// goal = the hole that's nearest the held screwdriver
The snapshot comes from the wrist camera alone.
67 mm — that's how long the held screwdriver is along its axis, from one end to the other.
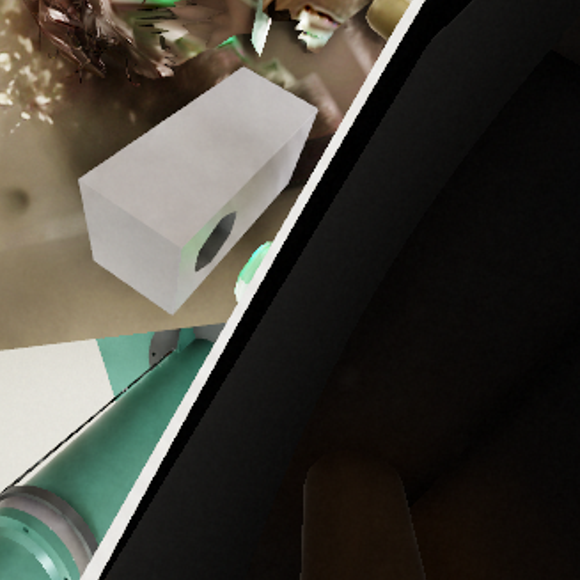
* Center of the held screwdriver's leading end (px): [250, 265]
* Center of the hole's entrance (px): [216, 241]
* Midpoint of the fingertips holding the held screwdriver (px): [312, 289]
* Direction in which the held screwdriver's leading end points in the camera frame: [-0.81, -0.54, 0.22]
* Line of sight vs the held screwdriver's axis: 78°
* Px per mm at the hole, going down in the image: 2.9
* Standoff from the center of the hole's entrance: 14.2 mm
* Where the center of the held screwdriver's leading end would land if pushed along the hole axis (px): [216, 242]
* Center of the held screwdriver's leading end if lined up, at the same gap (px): [250, 264]
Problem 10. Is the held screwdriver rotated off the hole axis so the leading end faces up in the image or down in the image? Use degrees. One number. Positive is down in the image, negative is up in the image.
-1
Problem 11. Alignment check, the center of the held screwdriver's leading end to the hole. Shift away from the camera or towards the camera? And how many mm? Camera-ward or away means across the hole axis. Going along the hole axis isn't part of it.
Hard to tell from this view: probably between 7.0 mm towards and 4.0 mm away. I'd look again from closer, or from another side.
